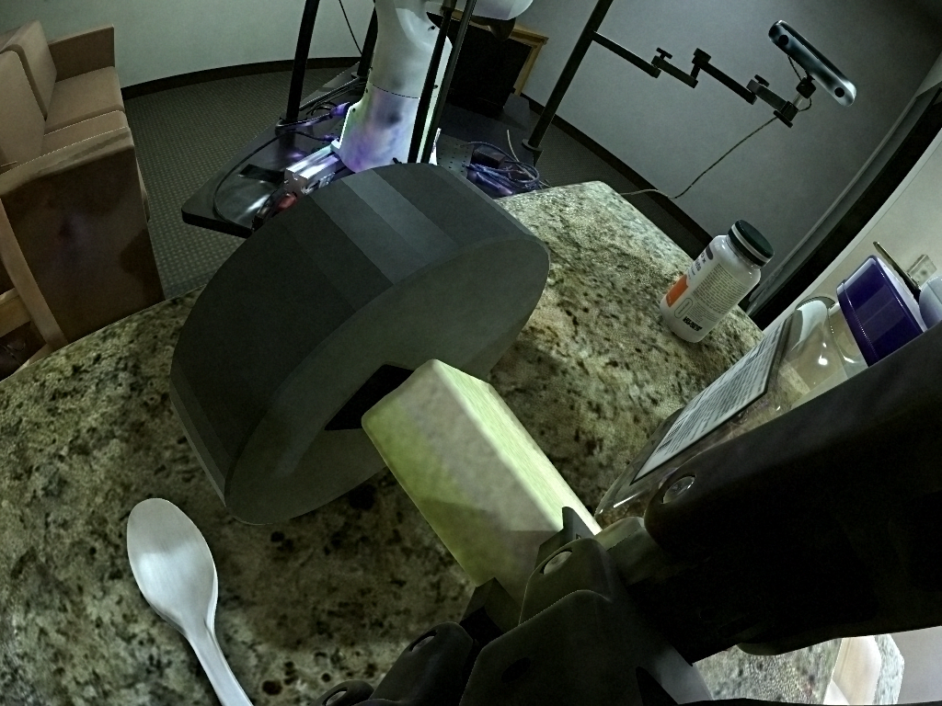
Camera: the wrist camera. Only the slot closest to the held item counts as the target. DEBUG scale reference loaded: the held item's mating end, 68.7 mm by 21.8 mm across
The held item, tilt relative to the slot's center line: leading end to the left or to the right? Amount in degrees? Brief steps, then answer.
Leading end at (438,395)
30 mm back along its center line: (502,482)
If it were straight, that would be at (512,474)
The difference has a component of 12.3 px to the left
At about 3.71 px/mm, that's 12.3 / 3.71 = 3.3 mm
Its back end leans asin(3.3 / 30) = 6° that way, so its leading end points to the right
Final answer: Right, 6°

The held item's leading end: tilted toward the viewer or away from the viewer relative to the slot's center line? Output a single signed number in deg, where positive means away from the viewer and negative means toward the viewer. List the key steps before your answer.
If it were straight, the held item would be seen about 77° from end-on
It's seen about 77° from end-on
Its back end leans 77 - 77 = 0°
Final answer: 0

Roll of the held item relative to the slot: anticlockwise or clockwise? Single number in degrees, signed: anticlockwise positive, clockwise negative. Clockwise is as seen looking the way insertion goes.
-2

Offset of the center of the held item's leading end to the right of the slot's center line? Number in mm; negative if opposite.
7.9

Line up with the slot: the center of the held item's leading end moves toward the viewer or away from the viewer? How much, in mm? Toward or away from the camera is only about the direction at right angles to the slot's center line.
Away, 7.6 mm

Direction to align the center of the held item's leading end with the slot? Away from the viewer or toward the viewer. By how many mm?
Away, 7.6 mm

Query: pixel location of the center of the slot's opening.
(407,401)

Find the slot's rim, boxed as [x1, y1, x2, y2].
[320, 363, 462, 431]

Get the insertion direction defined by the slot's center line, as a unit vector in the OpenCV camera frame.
[-0.67, -0.70, 0.25]

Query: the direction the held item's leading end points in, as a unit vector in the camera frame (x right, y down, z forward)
[-0.59, -0.77, 0.25]

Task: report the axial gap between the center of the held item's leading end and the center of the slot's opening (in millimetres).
6.6 mm
